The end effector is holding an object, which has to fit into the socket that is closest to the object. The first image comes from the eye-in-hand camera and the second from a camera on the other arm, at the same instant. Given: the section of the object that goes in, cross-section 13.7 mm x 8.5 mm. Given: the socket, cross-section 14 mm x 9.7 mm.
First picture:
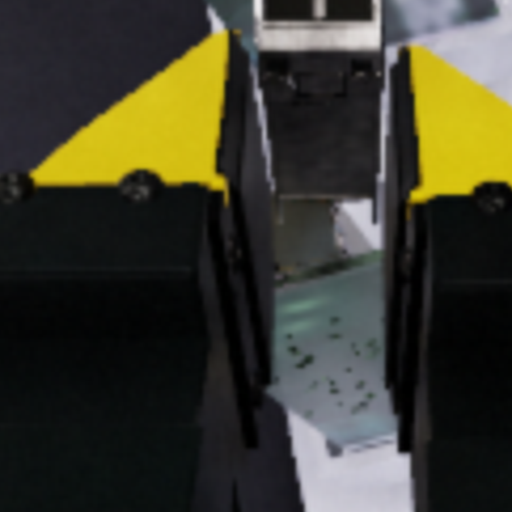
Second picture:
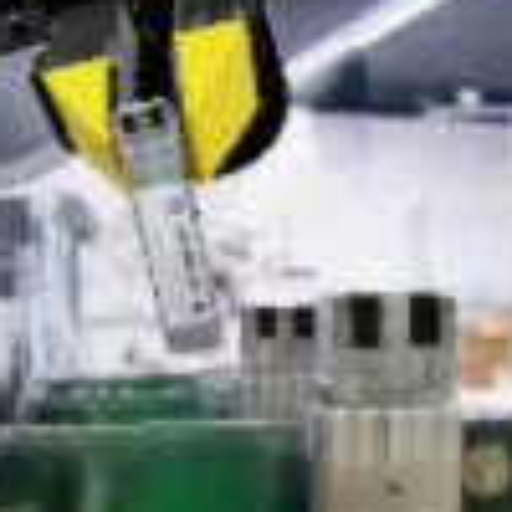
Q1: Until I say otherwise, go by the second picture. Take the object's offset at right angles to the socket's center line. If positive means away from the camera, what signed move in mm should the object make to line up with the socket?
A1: +2.5 mm
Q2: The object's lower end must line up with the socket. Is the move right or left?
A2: right
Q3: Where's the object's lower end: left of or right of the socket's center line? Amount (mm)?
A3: left, 7.6 mm
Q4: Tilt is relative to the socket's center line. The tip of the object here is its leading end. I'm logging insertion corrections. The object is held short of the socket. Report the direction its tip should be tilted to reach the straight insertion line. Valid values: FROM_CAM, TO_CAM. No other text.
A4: TO_CAM
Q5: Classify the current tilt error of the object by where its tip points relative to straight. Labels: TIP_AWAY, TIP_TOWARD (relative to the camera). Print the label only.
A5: TIP_AWAY
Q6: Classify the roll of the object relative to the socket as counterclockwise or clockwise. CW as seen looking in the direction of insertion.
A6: clockwise
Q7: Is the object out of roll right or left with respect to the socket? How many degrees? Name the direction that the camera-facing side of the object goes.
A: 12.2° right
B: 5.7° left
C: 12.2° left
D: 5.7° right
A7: C
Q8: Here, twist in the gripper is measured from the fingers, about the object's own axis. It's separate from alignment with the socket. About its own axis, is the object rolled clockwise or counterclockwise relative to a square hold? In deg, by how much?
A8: clockwise, 0.3°
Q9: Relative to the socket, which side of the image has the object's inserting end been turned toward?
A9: Right
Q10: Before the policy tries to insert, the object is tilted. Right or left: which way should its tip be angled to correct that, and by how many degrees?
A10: Left, 11.3 degrees
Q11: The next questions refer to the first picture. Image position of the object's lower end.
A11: [327, 195]
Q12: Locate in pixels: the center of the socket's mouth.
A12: [280, 231]
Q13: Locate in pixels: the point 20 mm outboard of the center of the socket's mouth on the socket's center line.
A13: [244, 191]
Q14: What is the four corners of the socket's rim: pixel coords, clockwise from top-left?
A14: [224, 210], [322, 182], [339, 253], [238, 281]
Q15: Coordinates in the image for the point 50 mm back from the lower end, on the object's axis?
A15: [320, 29]
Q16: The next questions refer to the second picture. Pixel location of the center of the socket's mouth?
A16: [232, 364]
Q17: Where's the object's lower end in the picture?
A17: [199, 349]
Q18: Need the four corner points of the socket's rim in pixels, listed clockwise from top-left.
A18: [200, 364], [259, 363], [265, 364], [204, 366]
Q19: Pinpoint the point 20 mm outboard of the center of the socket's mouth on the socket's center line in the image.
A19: [230, 277]
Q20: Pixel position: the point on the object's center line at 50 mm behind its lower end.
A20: [148, 136]
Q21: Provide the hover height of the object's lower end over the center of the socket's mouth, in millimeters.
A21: 3.7 mm
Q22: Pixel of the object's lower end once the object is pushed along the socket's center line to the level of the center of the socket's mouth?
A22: [199, 365]
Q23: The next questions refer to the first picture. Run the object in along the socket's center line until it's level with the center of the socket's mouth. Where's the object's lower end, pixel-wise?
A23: [333, 203]
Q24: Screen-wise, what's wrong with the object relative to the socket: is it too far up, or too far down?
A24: It's too far up on the screen.
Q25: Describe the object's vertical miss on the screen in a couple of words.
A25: Too far up
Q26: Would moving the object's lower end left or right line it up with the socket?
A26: left
